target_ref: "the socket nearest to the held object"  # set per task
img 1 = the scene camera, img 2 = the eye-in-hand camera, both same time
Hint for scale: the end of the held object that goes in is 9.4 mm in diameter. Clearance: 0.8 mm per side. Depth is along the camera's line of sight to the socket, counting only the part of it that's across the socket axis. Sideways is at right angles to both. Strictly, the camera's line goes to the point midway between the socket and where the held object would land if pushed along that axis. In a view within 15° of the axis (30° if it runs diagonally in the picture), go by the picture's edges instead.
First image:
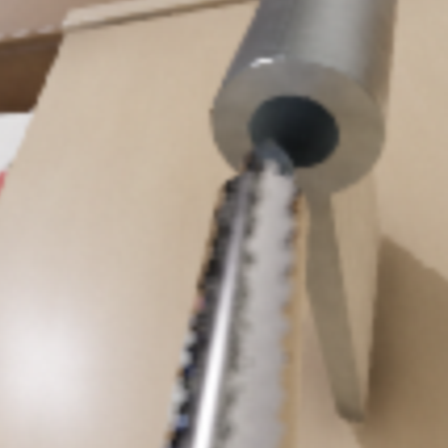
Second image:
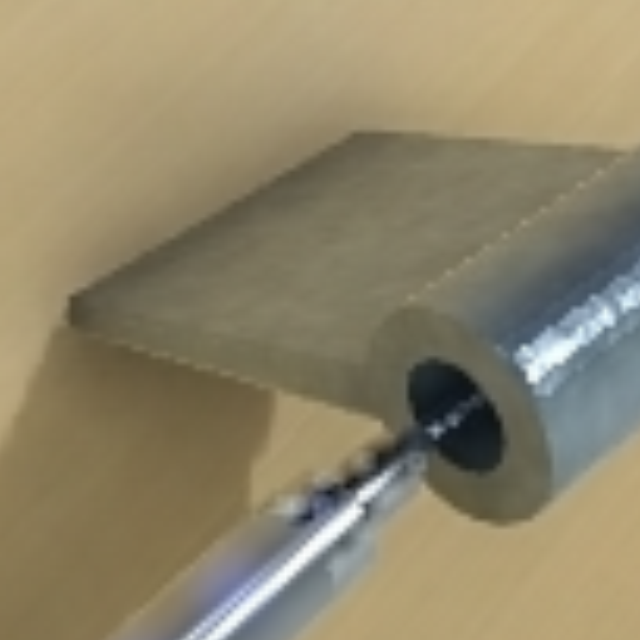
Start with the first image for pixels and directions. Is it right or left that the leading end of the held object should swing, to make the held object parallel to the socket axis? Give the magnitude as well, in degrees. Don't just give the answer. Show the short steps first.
Leading end at (269, 143)
30 mm back along its center line: (241, 347)
If it were straight, that would be at (205, 345)
The difference has a component of 34.7 px right
At about 12.53 px/mm, that's 34.7 / 12.53 = 2.8 mm
Its back end leans asin(2.8 / 30) = 5° that way, so its leading end points left
Answer: right, 5°
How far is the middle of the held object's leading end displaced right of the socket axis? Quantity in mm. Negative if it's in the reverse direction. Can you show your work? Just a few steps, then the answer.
Leading end at (269, 143), socket at (292, 132)
Gap along the axis ≈ 4.9 mm
Pushed straight in, it lands at (276, 121)
Its miss has a component of 18.3 px left
Scale that way ≈ 8.36 px/mm
Offset = 18.3 / 8.36 = 2.2 mm
Answer: -2.2
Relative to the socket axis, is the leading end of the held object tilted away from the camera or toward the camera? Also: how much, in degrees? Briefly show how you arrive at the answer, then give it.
If it were straight, the held object would be seen about 37° from end-on
It's seen about 34° from end-on
Its back end leans 37 - 34 = 3° toward the camera, so its leading end points away from the camera
Answer: away, 3°
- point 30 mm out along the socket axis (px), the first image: (241, 317)
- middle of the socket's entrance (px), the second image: (455, 416)
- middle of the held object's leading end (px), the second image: (428, 432)
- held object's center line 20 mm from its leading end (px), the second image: (267, 580)
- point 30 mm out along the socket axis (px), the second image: (200, 605)
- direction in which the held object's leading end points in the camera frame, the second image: [0.69, -0.44, 0.57]
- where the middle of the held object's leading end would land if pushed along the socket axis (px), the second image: (466, 404)
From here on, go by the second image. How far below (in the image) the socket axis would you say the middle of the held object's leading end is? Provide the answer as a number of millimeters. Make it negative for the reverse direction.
-0.3
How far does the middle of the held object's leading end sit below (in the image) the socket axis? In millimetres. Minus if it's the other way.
-0.3
